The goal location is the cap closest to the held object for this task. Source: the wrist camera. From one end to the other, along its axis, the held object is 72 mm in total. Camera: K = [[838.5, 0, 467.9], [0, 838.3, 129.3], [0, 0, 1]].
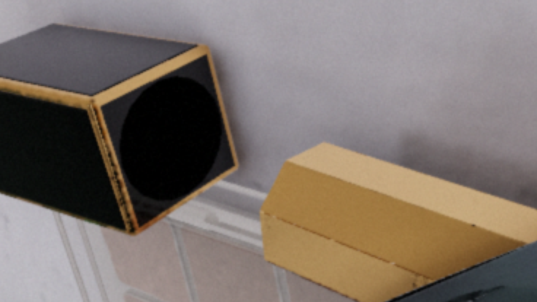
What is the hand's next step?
Swing the held object's back end 4.7° up in the image, pivoting on its leading end. Move the held object 4.9 mm up in the image and 3.7 mm farther from the camera. Then push it straight in.

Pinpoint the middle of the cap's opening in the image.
(173, 138)

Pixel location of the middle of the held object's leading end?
(310, 209)

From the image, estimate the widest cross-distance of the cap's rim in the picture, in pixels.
127

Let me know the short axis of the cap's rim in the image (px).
98

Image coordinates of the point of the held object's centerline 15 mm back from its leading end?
(403, 244)

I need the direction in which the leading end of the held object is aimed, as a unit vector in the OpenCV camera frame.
[-0.82, -0.23, 0.52]

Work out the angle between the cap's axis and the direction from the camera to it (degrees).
41.9

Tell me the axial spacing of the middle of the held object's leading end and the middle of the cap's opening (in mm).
31.1

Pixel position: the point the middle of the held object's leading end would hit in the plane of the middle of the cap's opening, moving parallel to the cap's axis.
(144, 166)

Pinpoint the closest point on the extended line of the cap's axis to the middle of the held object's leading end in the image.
(337, 176)
